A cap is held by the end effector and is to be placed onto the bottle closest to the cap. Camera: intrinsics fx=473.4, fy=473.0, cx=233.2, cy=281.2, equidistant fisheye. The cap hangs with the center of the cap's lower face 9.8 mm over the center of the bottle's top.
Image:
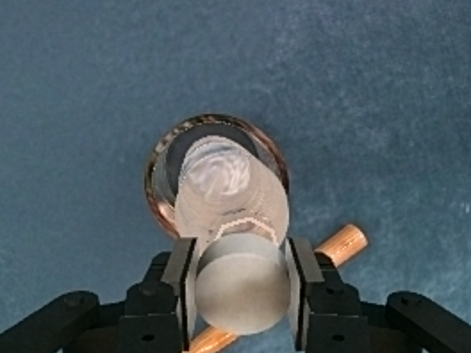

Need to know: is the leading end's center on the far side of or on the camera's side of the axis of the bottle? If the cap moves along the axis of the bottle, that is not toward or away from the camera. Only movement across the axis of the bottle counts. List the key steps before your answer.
Leading end at (242, 274), bottle at (245, 251)
Gap along the axis ≈ 9.8 mm
Pushed straight on, it lands at (239, 264)
Its miss has a component of 10.6 px away from the camera
Scale that way ≈ 2.71 px/mm
Offset = 10.6 / 2.71 = 3.9 mm
Answer: Far side
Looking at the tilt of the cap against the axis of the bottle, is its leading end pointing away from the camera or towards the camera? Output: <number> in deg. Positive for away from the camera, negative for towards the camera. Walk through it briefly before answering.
If it were straight, the cap would be seen about 21° from end-on
It's seen about 31° from end-on
Its rear end leans 31 - 21 = 10° away from the camera, so its leading end points towards the camera
Answer: -10
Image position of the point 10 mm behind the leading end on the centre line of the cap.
(242, 290)
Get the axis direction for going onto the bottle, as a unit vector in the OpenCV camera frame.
[-0.08, -0.36, 0.93]
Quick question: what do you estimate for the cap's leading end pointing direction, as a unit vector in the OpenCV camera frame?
[0.01, -0.53, 0.85]
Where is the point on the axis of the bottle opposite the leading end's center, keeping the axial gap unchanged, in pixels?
(248, 260)
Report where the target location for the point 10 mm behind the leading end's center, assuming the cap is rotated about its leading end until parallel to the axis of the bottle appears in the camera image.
(245, 285)
